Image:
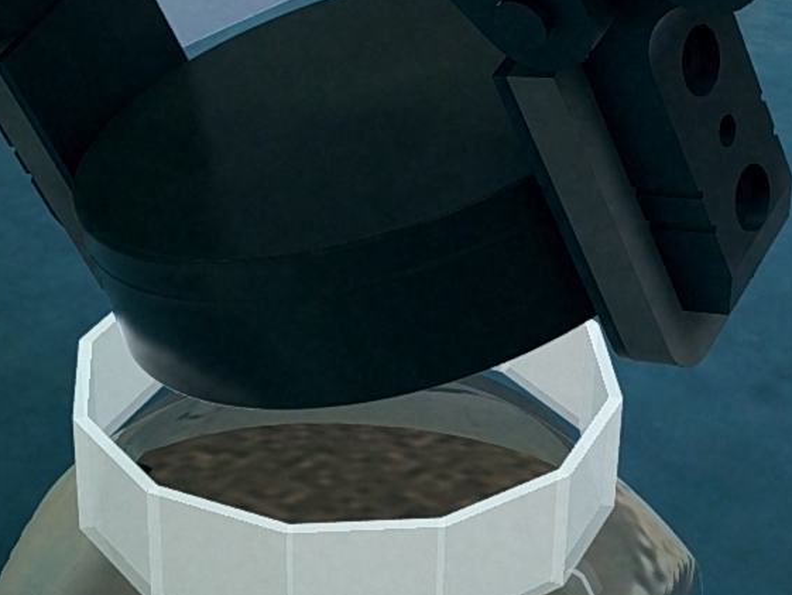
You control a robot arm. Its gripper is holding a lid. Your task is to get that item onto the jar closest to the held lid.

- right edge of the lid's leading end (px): [706, 158]
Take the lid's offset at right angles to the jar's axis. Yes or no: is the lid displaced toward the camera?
No
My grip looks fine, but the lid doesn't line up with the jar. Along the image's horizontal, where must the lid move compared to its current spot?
To the left of it.
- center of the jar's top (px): [346, 368]
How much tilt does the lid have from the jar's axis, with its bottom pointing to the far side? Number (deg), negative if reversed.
-1.1
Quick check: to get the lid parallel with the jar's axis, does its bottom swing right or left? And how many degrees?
left, 17.2 degrees
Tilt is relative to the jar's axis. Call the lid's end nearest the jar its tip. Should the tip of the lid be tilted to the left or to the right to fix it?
The tip should be tilted to the left.
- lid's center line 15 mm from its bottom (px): [372, 112]
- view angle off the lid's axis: 63.4 degrees
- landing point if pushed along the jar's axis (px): [409, 325]
